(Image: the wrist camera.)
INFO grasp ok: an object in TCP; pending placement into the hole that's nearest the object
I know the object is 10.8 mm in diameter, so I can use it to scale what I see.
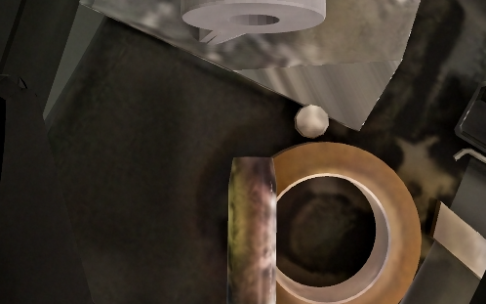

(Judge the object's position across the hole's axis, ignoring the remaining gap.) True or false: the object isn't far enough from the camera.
False

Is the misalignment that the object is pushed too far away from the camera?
Yes

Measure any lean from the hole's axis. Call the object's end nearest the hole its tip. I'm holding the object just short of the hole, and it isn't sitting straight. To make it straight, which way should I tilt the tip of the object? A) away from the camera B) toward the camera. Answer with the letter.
B
